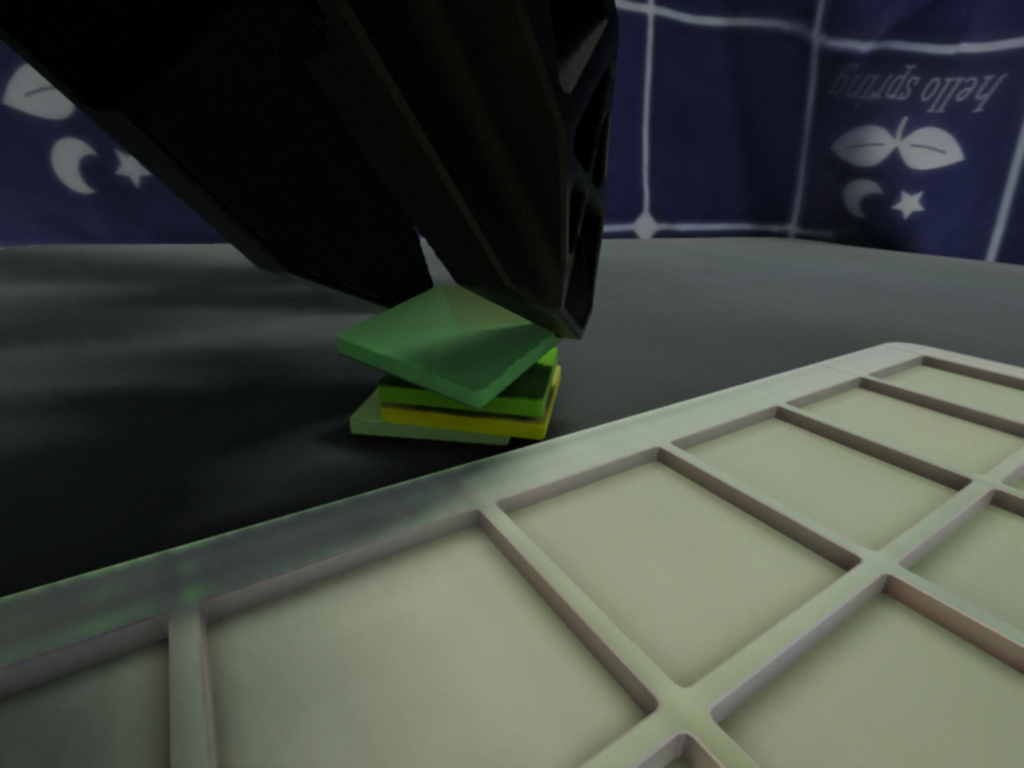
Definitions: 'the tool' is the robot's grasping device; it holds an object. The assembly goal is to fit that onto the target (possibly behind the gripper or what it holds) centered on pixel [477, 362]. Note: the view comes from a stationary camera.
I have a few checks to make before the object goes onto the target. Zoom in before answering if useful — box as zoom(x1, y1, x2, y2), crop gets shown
zoom(120, 160, 580, 620)
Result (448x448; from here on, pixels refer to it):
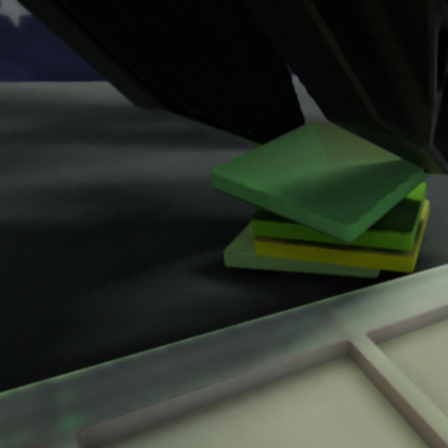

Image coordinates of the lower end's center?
[328, 179]

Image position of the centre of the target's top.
[348, 197]

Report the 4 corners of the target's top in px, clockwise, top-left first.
[247, 216], [301, 171], [427, 181], [412, 232]

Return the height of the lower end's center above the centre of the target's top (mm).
5 mm

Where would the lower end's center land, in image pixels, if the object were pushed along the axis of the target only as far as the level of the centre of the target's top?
[329, 208]

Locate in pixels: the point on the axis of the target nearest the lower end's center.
[348, 170]

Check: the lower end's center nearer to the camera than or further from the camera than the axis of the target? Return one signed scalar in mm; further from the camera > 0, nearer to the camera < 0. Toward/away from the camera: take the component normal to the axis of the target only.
-6

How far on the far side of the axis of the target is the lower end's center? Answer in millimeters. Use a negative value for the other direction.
-6

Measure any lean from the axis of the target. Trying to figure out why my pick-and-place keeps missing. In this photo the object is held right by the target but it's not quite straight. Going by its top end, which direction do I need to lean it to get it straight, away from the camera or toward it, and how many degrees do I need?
Away from the camera, 11°

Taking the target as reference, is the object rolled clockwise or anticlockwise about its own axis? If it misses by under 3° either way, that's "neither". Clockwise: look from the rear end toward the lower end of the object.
clockwise

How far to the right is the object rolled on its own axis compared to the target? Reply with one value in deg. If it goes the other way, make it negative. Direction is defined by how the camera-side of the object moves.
-21

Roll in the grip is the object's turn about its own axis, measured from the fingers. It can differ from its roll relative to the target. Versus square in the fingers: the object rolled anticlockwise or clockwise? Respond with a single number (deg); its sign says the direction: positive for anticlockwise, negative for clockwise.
2

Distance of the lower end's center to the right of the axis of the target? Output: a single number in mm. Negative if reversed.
-3

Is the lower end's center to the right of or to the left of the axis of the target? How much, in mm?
left, 3 mm
